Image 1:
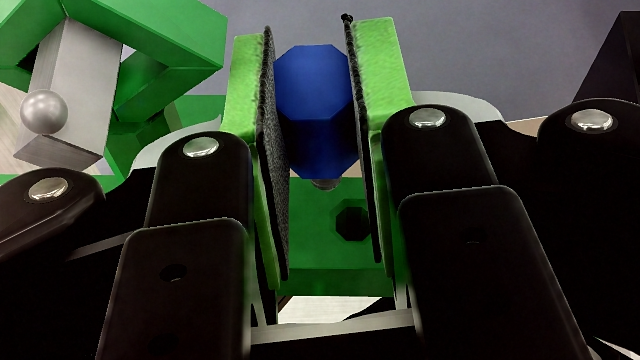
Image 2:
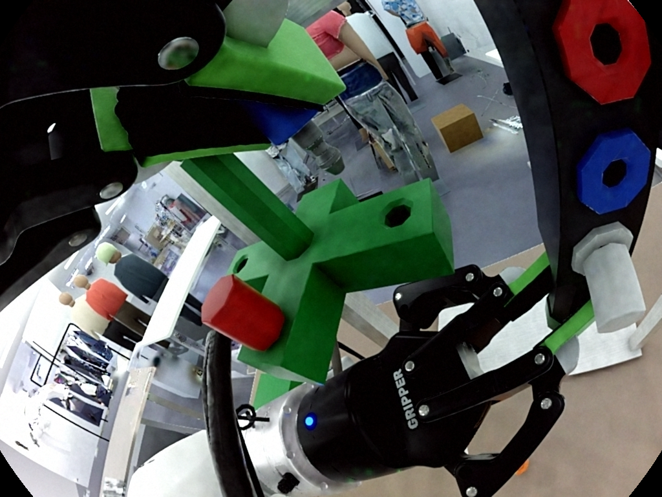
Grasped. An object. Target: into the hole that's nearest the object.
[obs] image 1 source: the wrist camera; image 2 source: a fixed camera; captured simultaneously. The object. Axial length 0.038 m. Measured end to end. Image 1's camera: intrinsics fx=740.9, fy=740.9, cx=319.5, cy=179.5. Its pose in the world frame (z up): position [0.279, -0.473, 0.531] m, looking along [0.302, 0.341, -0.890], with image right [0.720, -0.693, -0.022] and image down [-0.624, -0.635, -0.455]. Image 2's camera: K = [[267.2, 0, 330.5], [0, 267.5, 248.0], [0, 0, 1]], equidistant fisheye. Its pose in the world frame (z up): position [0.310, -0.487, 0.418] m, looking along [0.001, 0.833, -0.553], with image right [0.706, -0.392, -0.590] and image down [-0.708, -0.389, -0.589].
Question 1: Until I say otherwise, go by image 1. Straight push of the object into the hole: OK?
No. Tilt the object's top 3° to the right, pivoting on its leading end. Shift the object 0.6 cm to the right. Then push it straight in.
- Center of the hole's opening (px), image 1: (354, 221)
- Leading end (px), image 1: (327, 184)
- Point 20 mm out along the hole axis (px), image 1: (356, 183)
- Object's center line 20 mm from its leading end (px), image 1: (319, 135)
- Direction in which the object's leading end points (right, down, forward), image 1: [0.08, 0.47, 0.88]
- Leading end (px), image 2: (340, 171)
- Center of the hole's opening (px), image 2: (395, 212)
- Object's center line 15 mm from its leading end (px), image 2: (303, 131)
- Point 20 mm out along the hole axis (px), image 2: (360, 163)
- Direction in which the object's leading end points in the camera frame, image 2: [0.63, 0.59, 0.51]
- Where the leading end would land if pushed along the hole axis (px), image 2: (377, 219)
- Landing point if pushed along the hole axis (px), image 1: (328, 223)
